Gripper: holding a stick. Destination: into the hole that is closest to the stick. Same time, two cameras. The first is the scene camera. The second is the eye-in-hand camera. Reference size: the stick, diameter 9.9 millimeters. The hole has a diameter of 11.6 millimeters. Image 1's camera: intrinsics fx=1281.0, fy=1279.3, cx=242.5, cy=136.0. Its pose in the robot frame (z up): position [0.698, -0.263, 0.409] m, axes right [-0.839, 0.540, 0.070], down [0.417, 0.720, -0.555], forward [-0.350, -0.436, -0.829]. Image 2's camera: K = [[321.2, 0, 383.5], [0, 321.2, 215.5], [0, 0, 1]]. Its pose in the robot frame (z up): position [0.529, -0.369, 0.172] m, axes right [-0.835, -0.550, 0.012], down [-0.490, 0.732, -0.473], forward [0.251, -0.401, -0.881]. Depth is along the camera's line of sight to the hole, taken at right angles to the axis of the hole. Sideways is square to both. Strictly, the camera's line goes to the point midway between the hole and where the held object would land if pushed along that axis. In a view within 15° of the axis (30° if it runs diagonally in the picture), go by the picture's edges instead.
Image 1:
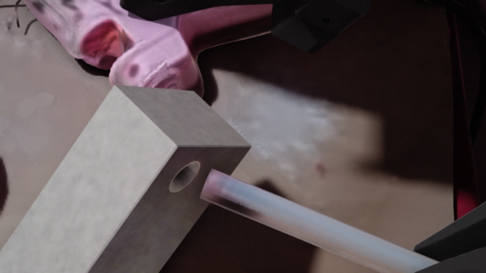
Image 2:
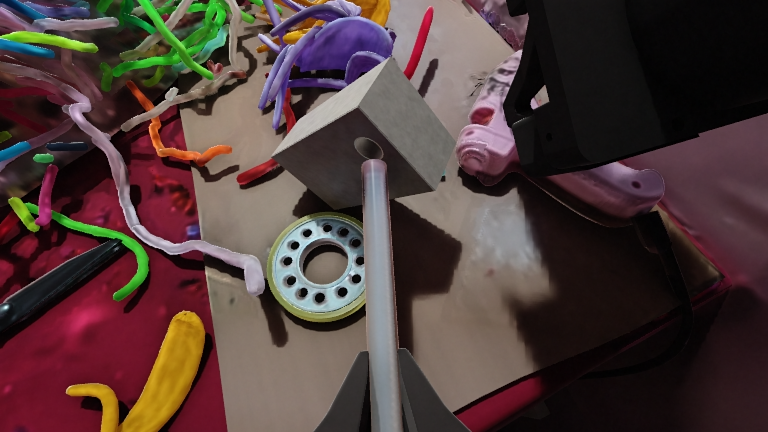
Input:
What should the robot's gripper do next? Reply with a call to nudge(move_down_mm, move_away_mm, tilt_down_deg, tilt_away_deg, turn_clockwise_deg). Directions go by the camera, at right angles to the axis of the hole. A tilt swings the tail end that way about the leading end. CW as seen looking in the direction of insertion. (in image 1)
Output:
nudge(3.2, -4.0, 22, -16, 0)
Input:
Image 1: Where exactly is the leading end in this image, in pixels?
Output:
[206, 183]
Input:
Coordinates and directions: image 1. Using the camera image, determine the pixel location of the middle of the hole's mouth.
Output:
[184, 176]
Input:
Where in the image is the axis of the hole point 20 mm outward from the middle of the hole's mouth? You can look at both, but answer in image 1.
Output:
[228, 219]
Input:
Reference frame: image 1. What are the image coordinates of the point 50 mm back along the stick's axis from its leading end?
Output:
[355, 244]
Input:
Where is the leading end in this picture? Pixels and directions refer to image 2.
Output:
[374, 166]
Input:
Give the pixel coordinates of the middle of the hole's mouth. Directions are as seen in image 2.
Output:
[368, 149]
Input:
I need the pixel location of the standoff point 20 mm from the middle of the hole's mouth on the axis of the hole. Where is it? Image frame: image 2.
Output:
[346, 187]
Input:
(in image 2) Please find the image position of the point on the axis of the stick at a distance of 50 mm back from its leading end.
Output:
[380, 294]
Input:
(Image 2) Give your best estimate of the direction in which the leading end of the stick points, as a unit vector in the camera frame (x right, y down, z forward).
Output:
[-0.05, -0.92, 0.39]
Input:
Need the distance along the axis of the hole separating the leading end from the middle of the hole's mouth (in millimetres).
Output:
5.0 mm
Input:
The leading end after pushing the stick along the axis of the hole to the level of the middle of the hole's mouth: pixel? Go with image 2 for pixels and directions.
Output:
[379, 156]
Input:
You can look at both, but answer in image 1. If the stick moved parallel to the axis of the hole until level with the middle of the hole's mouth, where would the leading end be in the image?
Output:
[195, 172]
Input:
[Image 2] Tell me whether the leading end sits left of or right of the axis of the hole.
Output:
Right
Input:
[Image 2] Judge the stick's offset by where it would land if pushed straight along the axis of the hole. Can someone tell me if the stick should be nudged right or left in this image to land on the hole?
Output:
It should be nudged left.
